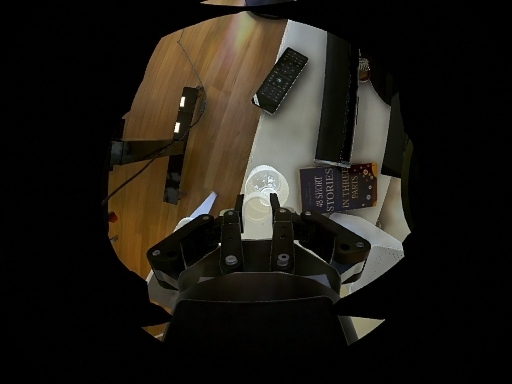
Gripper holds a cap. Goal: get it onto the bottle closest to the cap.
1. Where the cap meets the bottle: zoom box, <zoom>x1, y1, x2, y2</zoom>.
<zoom>210, 160, 310, 260</zoom>
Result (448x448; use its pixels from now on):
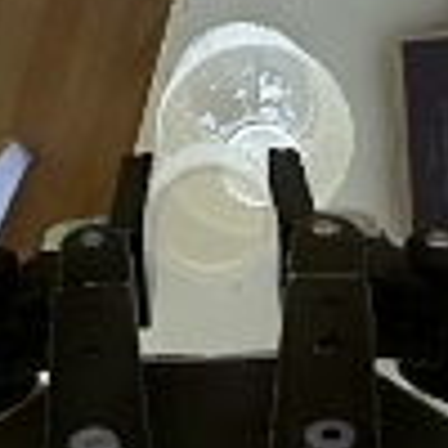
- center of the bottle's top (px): [263, 168]
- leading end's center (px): [211, 204]
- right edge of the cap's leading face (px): [276, 204]
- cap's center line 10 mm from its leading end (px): [211, 220]
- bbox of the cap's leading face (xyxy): [146, 141, 276, 264]
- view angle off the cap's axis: 19.2 degrees
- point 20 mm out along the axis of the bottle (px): [267, 185]
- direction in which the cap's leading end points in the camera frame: [0.00, -0.26, 0.97]
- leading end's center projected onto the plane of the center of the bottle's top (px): [211, 157]
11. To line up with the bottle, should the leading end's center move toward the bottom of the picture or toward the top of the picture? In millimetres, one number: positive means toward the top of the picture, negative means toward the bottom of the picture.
-3.0
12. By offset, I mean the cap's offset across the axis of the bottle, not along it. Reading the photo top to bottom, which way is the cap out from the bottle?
Toward the top
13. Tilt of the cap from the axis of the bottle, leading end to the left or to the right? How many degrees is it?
left, 0.4 degrees
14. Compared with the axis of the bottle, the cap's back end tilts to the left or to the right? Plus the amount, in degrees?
right, 0.4 degrees
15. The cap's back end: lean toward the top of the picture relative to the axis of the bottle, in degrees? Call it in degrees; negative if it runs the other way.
-4.4
